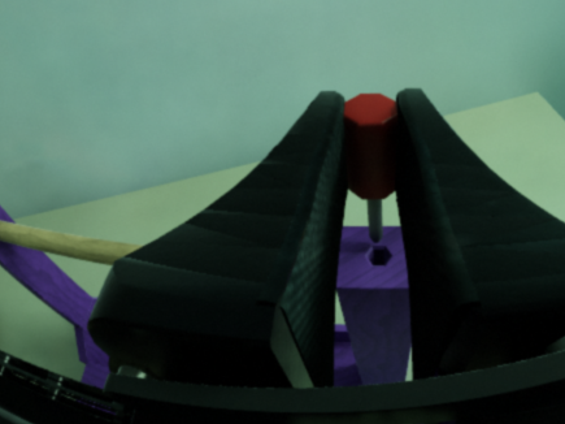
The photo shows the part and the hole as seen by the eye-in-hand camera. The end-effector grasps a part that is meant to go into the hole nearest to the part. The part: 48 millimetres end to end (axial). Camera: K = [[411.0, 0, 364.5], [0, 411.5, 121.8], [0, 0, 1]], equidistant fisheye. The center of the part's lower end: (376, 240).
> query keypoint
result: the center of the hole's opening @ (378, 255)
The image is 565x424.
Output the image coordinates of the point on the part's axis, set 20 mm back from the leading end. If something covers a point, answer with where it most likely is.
(374, 194)

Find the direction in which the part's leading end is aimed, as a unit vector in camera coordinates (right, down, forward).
[0.05, 0.81, 0.58]

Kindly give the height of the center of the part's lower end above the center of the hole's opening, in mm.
1.9

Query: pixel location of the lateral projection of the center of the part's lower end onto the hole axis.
(378, 252)

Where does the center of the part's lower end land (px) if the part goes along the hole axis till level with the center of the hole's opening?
(376, 243)

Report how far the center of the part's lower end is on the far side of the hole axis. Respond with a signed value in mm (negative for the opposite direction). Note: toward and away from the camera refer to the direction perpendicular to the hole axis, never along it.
4.2

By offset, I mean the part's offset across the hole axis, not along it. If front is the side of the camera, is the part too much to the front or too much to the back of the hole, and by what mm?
Too much to the back, 4.2 mm.

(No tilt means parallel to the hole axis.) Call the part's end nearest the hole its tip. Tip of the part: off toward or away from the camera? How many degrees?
Toward, 6°
